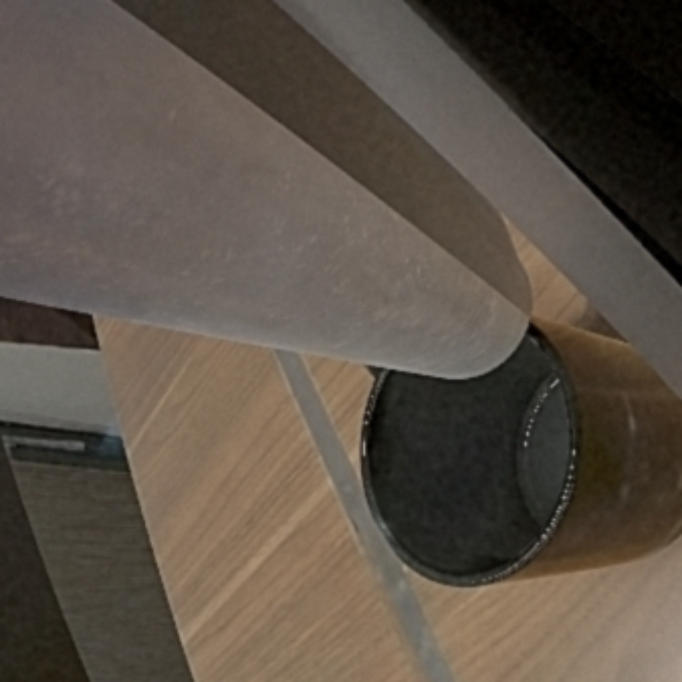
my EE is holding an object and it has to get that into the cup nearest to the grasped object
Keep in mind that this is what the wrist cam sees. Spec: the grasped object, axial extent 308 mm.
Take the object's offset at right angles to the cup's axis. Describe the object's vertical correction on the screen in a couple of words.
Move it down

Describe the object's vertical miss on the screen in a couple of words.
Too far up

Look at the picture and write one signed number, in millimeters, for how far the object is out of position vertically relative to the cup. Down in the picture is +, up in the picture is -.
-43 mm

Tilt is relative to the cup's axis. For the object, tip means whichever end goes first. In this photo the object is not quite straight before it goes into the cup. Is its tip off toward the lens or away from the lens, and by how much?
Away from the lens, 28°

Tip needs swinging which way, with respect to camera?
Toward the camera.

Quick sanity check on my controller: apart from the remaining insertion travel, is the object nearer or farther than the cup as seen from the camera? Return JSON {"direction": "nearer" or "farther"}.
{"direction": "nearer"}
